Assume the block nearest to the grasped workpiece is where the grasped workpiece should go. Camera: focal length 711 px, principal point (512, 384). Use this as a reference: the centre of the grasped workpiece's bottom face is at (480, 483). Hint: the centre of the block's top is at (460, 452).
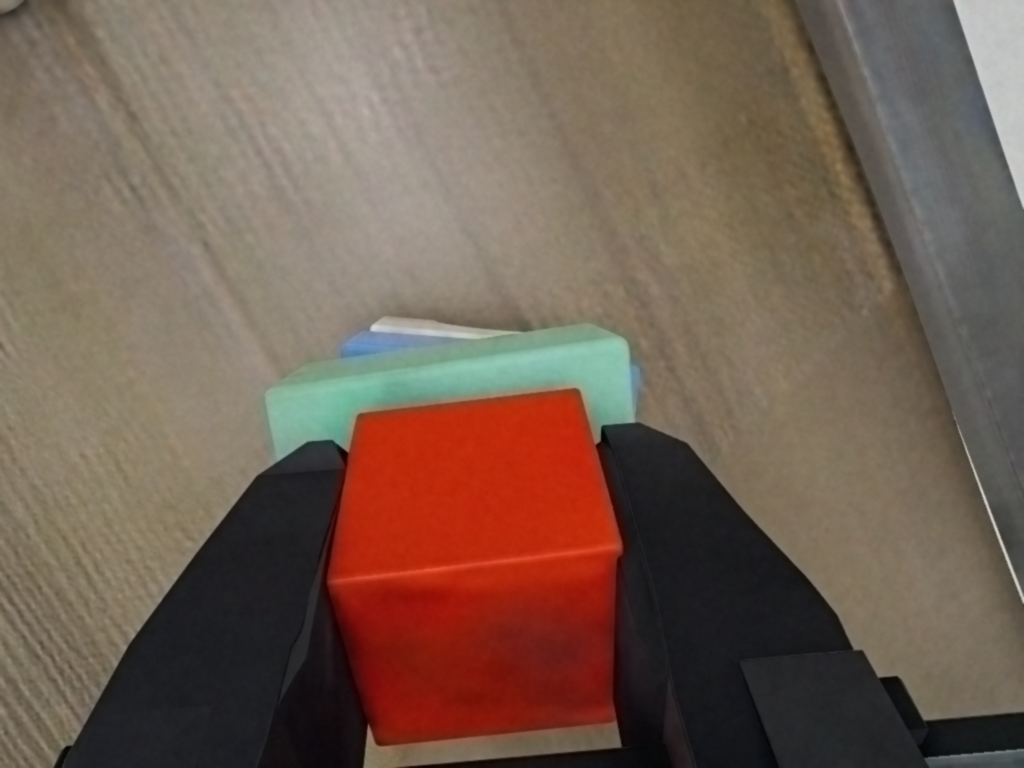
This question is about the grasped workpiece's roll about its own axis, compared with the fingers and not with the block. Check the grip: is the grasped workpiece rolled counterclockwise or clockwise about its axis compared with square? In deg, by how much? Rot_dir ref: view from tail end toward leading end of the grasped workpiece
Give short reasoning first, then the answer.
Across its leading end, its midline runs from (376, 494) to (583, 471)
Square in the fingers, that would run from (376, 492) to (583, 474)
So it's rolled about 2° counterclockwise
Answer: Counterclockwise, 2 degrees
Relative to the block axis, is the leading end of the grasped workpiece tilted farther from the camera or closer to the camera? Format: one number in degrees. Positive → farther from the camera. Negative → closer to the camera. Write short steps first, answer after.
If it were straight, the grasped workpiece would be seen about 17° from end-on
It's seen about 40° from end-on
Its tail end leans 40 - 17 = 23° farther from the camera, so its leading end points closer to the camera
Answer: -23
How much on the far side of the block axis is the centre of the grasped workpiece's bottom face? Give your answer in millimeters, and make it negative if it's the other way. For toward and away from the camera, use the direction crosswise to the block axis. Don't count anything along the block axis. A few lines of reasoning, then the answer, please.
Leading end at (480, 483), block at (460, 452)
Gap along the axis ≈ 14.8 mm
Pushed straight on, it lands at (477, 455)
Its miss has a component of 4.6 px farther from the camera
Scale that way ≈ 6.06 px/mm
Offset = 4.6 / 6.06 = 0.8 mm
Answer: 0.8
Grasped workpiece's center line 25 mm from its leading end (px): (486, 629)
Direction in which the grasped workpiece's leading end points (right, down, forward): [-0.07, -0.53, 0.85]
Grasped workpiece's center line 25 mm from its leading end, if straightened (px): (488, 554)
